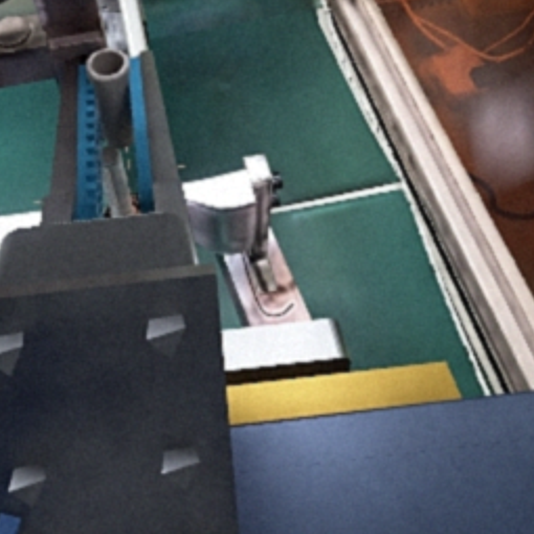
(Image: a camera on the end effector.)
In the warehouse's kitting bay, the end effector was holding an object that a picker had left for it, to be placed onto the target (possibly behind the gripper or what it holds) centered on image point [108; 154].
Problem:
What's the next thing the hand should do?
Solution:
Swing the object's rear end 4° nearer to the camera, pivoting on its bottom. Shift the object 4.6 mm to the left and 1.0 mm nearer to the camera. Then guide it straight on.

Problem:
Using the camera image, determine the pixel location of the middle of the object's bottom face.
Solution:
(120, 135)

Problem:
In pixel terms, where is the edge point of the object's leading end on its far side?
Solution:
(116, 122)

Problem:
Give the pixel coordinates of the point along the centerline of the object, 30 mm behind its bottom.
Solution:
(107, 64)

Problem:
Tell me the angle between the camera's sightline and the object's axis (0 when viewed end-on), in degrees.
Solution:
37°

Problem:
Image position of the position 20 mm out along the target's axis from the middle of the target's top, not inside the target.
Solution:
(98, 116)

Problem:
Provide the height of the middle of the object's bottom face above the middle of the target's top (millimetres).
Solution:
6.9 mm

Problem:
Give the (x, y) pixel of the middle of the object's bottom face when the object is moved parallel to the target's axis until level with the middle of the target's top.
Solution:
(122, 147)

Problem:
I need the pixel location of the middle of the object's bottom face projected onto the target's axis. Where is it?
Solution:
(104, 142)
